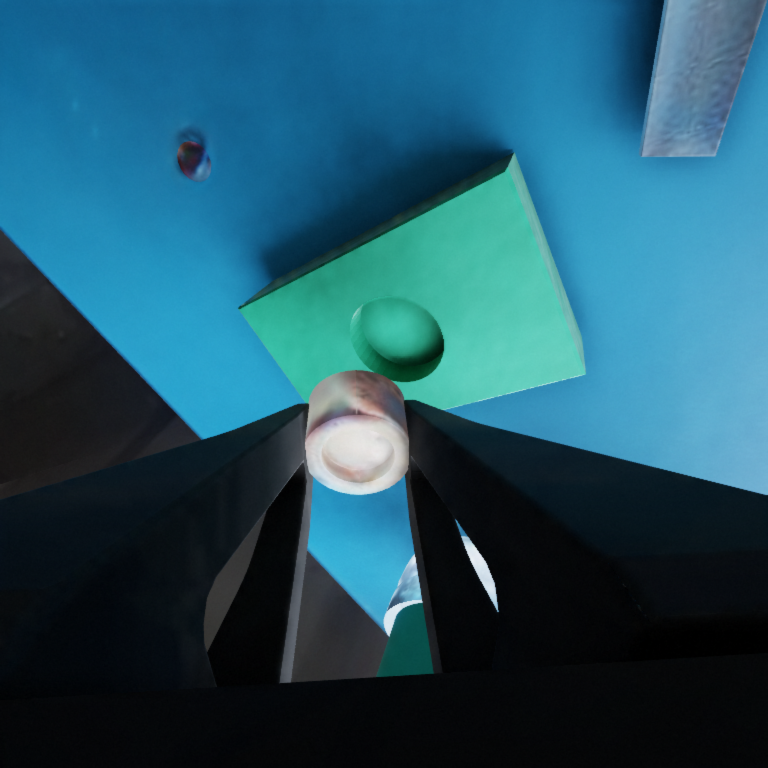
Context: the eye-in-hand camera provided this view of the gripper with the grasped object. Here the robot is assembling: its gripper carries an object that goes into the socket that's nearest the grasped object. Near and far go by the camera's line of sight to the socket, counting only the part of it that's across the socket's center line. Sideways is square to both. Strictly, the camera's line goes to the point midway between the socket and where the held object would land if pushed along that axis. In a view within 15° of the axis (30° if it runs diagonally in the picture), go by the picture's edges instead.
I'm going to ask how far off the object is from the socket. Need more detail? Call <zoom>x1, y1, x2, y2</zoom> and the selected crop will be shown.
<zoom>260, 240, 520, 500</zoom>
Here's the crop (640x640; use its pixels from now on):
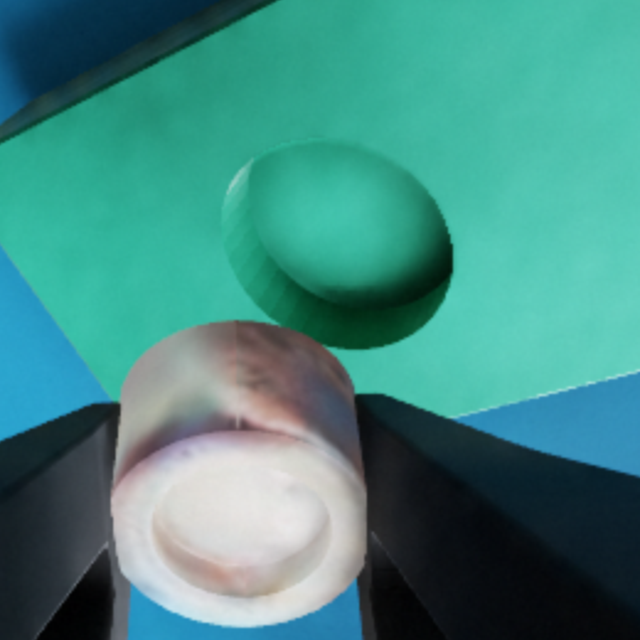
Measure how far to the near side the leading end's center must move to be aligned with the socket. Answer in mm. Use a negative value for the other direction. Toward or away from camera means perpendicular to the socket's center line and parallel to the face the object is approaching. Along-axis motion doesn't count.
0
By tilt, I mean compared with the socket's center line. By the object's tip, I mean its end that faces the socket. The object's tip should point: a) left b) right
b
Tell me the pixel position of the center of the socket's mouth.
(333, 250)
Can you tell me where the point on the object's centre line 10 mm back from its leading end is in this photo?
(239, 490)
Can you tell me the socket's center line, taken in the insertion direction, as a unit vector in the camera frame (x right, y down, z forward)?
[0.30, -0.56, 0.77]
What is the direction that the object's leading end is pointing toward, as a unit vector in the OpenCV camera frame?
[-0.05, -0.61, 0.79]
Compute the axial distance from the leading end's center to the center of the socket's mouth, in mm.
30 mm
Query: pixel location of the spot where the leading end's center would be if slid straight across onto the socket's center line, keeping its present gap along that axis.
(241, 411)
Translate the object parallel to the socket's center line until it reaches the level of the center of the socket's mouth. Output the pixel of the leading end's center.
(330, 251)
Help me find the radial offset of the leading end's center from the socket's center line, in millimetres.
0 mm
